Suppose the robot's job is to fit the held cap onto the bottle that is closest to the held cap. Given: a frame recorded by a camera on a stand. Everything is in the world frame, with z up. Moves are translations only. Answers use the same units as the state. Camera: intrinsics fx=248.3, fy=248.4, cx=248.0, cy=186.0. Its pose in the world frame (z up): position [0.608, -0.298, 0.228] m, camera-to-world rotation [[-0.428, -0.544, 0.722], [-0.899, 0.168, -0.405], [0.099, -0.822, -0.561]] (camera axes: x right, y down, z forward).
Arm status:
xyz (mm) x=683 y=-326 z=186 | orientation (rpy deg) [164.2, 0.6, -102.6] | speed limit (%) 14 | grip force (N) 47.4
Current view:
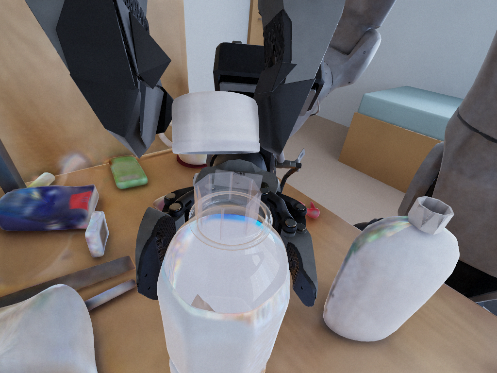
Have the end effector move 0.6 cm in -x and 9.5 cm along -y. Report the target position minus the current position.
x=-6 y=-95 z=0

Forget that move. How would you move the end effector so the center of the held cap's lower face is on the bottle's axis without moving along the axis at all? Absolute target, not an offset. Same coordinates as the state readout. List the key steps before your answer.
Now at x=683 y=-326 z=186
Move by x=-6 y=-2 z=0
x: 683 - 6 = 677
y: -326 - 2 = -328
z: 186 + 0 = 186
Answer: x=677 y=-328 z=186
